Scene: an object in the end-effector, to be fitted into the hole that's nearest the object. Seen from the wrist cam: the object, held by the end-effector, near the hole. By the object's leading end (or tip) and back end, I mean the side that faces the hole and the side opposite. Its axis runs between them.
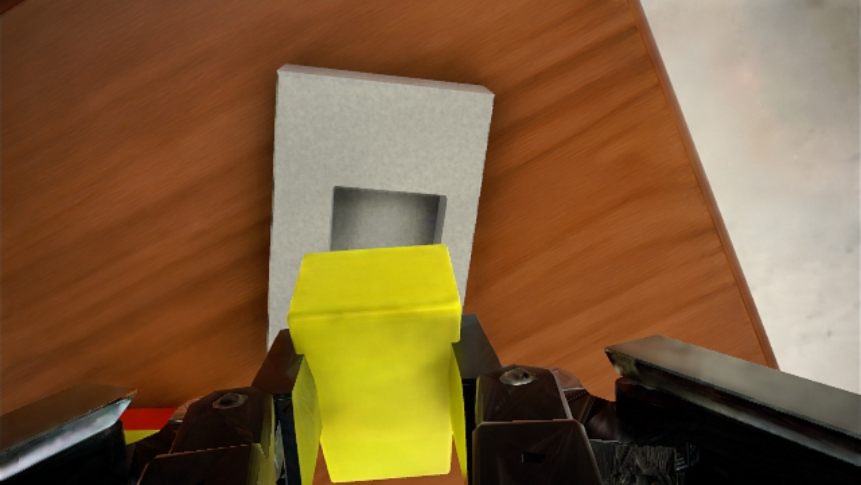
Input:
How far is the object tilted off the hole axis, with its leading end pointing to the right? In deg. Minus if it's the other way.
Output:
1
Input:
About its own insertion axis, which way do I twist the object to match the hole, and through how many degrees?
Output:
Clockwise, through 9 degrees.
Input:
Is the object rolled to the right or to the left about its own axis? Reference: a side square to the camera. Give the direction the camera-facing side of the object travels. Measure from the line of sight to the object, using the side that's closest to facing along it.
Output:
left
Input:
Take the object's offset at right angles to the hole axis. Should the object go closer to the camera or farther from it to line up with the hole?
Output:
Farther
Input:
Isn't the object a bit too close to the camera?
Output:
Yes
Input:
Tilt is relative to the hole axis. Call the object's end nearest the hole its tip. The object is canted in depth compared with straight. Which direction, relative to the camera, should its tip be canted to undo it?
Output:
Away from the camera
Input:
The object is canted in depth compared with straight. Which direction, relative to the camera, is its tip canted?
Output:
Toward the camera
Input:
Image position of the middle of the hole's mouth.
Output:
(380, 291)
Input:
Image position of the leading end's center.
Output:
(384, 367)
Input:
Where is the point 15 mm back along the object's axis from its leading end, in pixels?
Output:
(385, 410)
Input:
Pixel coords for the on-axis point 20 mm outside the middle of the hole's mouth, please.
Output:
(382, 321)
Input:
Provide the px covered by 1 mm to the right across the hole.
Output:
3.3
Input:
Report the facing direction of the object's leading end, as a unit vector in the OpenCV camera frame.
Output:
[-0.07, -0.40, 0.91]
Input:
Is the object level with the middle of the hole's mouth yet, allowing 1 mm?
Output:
no
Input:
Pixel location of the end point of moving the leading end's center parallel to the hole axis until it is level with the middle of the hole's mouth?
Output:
(380, 274)
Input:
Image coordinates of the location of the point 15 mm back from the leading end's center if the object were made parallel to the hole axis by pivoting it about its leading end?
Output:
(386, 406)
